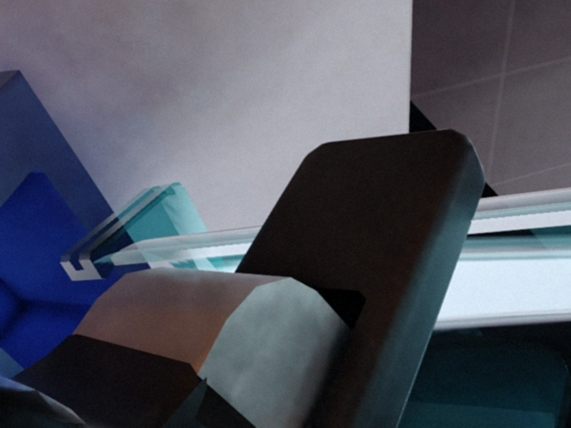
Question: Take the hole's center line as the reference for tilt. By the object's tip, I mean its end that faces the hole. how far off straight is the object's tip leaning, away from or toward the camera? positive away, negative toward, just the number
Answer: +14°
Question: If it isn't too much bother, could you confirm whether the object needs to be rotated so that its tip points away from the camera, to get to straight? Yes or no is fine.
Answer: No
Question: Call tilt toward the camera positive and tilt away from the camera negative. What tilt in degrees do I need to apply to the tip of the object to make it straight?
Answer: +14°
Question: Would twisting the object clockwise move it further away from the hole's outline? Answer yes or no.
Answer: Yes
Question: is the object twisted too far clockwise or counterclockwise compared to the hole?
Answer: clockwise
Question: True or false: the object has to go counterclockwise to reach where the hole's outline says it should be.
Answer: True.
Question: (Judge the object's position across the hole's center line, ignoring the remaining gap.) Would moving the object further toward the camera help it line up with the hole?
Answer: Yes
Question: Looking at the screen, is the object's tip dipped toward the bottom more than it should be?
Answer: Yes
